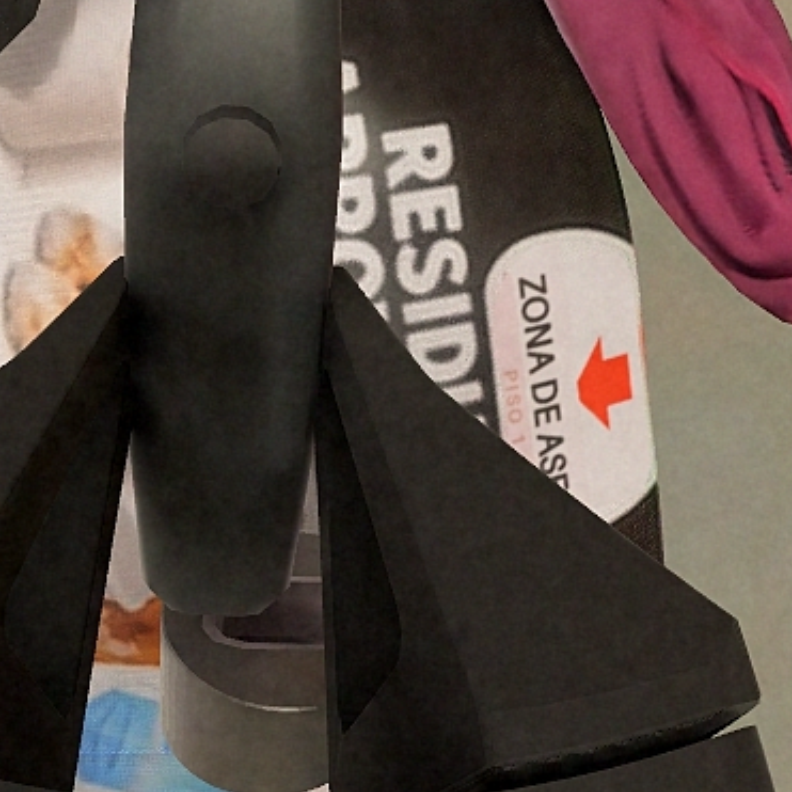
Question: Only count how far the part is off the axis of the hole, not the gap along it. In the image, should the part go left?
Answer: No

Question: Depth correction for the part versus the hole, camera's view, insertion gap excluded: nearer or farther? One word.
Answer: farther
